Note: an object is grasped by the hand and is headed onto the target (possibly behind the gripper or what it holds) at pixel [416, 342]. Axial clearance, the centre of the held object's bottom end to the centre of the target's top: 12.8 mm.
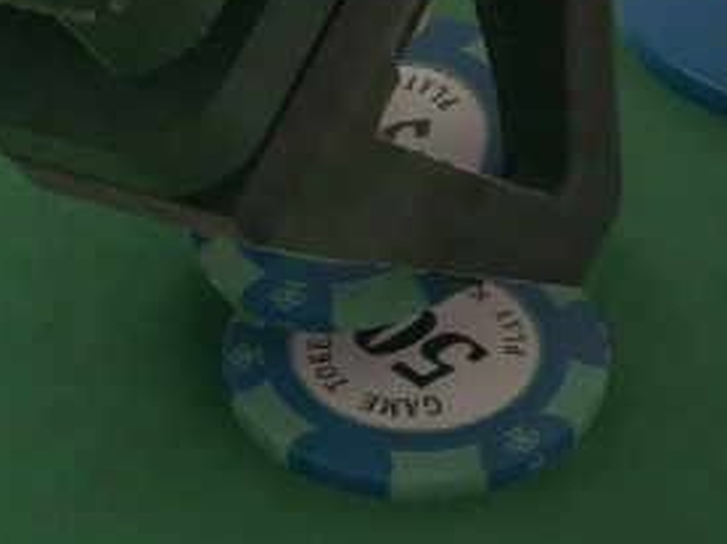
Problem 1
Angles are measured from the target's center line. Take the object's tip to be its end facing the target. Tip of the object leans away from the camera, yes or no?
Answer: Yes
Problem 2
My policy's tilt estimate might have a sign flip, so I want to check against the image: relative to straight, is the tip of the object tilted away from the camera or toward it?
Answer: The tip is tilted away from the camera.
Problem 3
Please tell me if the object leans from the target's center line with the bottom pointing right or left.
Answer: Right
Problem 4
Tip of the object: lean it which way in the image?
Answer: Left
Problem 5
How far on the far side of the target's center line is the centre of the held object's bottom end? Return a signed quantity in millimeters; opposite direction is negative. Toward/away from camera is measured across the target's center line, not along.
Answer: 11
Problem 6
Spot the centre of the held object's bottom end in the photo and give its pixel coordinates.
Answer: x=377, y=179
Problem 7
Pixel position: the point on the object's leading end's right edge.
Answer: x=563, y=133
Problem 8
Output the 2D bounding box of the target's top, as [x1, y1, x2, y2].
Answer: [221, 221, 607, 481]
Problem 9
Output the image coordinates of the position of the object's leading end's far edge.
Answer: x=368, y=45
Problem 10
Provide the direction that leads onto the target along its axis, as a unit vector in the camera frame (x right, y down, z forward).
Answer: [-0.04, 0.73, 0.68]
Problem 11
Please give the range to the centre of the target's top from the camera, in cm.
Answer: 23.3 cm
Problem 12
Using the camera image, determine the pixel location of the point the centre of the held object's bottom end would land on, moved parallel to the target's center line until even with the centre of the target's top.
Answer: x=379, y=274
